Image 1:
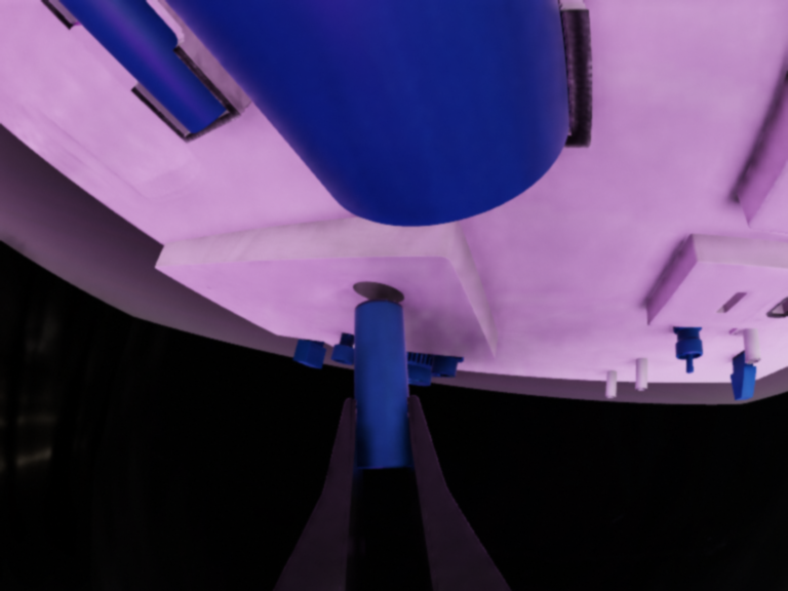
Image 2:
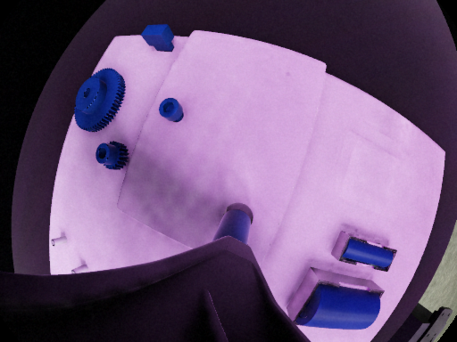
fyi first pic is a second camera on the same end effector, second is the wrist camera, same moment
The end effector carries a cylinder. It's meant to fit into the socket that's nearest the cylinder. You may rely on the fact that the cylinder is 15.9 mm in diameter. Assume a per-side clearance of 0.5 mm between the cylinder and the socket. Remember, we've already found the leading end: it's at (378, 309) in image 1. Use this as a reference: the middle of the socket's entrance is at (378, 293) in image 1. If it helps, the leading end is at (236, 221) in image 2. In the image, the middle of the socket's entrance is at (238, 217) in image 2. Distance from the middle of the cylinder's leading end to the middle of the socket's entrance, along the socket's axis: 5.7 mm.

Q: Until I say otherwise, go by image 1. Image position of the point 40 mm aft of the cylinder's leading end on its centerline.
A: (383, 435)
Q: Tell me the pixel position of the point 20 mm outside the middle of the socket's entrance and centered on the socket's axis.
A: (364, 351)
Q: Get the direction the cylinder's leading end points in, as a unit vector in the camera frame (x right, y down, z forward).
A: [-0.05, -0.88, 0.48]
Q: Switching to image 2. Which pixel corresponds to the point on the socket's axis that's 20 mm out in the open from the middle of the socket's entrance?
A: (235, 225)
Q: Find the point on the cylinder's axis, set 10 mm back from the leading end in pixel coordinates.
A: (233, 230)
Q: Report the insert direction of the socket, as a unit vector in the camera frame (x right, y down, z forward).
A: [0.11, 0.06, 0.99]
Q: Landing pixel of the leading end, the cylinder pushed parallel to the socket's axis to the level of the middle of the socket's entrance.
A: (237, 219)
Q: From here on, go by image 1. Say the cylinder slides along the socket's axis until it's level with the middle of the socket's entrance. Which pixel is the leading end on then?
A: (382, 293)
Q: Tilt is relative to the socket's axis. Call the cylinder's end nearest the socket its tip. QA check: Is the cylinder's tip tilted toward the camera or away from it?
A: The tip is tilted 9° away from the camera.
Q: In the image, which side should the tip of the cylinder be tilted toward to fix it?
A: Right
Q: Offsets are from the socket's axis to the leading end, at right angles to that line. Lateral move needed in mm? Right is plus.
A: -1.3 mm
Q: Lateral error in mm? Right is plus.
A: 1.3 mm
